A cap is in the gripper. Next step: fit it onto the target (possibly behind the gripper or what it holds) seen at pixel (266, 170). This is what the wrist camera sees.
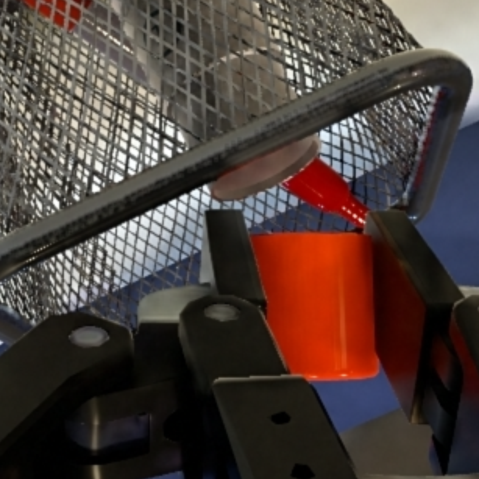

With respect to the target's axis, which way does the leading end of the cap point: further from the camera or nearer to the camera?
nearer
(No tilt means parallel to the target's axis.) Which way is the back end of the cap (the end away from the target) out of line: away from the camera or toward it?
Away from the camera
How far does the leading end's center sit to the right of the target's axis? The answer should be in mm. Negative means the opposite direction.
0
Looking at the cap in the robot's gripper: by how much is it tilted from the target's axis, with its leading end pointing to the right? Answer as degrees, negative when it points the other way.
+25.2
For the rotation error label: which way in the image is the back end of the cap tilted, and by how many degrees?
Left, 25.2°
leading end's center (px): (300, 238)
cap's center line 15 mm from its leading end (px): (302, 319)
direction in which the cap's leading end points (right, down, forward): [0.00, -0.99, 0.13]
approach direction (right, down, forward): [-0.38, -0.85, 0.36]
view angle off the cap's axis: 85.3°
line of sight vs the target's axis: 70.6°
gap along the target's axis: 15 mm
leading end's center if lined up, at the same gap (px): (301, 238)
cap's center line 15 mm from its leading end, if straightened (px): (336, 310)
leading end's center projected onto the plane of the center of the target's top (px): (265, 170)
